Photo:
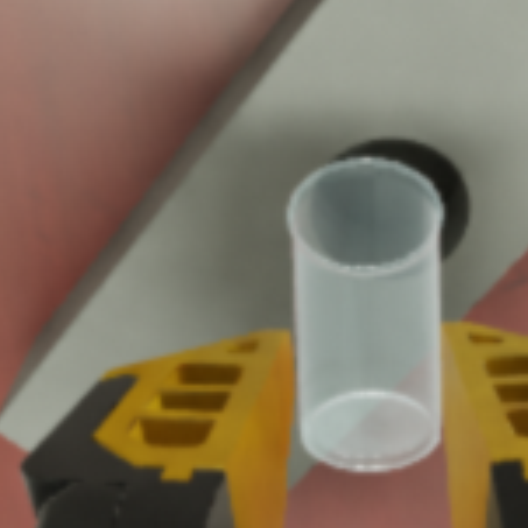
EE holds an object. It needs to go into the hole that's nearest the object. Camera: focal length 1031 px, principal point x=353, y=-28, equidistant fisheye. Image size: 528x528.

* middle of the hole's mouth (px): x=390, y=211
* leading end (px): x=365, y=215
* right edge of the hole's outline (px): x=470, y=208
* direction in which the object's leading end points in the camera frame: [-0.01, -0.49, 0.87]
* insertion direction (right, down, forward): [0.01, -0.25, 0.97]
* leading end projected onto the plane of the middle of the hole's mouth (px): x=365, y=184
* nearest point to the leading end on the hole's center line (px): x=391, y=243
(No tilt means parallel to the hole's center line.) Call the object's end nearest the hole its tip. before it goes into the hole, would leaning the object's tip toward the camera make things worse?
yes
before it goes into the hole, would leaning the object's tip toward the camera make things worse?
yes
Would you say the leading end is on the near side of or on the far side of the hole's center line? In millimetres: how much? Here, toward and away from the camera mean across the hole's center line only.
7 mm to the near side
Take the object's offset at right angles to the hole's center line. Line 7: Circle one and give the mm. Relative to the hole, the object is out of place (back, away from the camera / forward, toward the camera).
Forward, toward the camera, 7 mm
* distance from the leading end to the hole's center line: 9 mm
